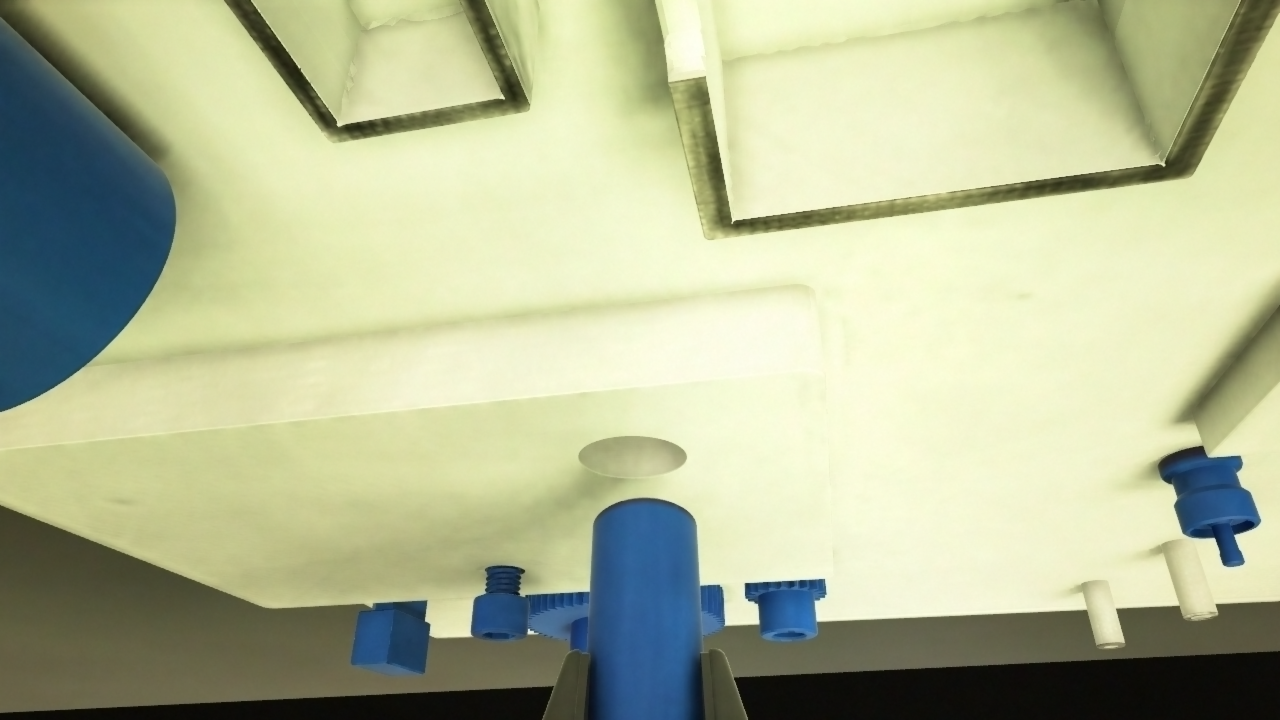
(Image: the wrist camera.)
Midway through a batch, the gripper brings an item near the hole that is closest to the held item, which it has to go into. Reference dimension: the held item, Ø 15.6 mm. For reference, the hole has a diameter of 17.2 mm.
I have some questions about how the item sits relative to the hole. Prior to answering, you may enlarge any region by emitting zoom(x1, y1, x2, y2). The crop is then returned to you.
zoom(480, 290, 910, 720)
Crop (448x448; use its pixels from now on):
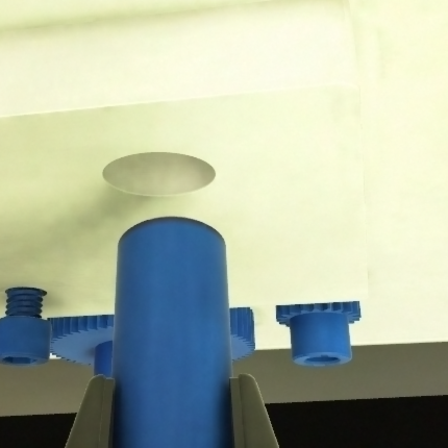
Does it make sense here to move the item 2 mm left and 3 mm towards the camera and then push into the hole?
Not yet. That move goes the wrong way. Tilt the item's rear end 15.6 degrees away from the camera, pivoting on its leading end. Shift the item 2 mm left and 3 mm away from the camera. Then slide it straight in.
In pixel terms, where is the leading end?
(171, 246)
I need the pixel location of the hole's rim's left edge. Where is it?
(102, 176)
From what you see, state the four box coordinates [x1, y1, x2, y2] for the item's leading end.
[117, 213, 225, 275]
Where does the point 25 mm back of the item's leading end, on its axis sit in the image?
(172, 416)
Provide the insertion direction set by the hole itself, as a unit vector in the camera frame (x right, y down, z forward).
[0.00, -0.87, 0.49]
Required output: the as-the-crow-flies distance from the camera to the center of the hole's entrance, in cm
13.6 cm
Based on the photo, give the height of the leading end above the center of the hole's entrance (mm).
12 mm
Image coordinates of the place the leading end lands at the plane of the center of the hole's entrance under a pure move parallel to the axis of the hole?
(171, 168)
